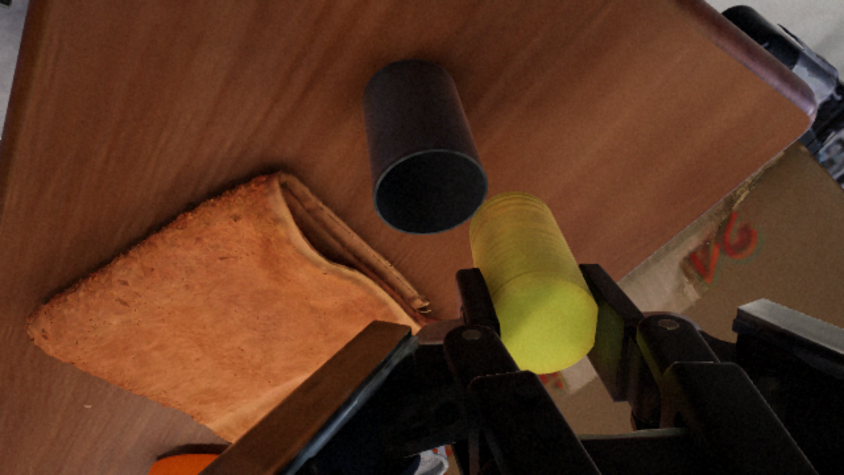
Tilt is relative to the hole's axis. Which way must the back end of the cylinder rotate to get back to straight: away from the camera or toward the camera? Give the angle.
Away from the camera, 23°

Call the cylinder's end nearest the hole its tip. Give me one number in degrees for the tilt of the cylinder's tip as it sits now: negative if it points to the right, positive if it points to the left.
-2°

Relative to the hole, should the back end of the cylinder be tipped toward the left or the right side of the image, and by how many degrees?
Toward the right side, 2 degrees

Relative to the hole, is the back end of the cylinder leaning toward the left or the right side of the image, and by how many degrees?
Toward the left side, 2 degrees

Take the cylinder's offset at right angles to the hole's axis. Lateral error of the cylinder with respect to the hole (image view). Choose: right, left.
Right

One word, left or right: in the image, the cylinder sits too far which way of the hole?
right

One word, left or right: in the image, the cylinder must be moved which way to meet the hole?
left
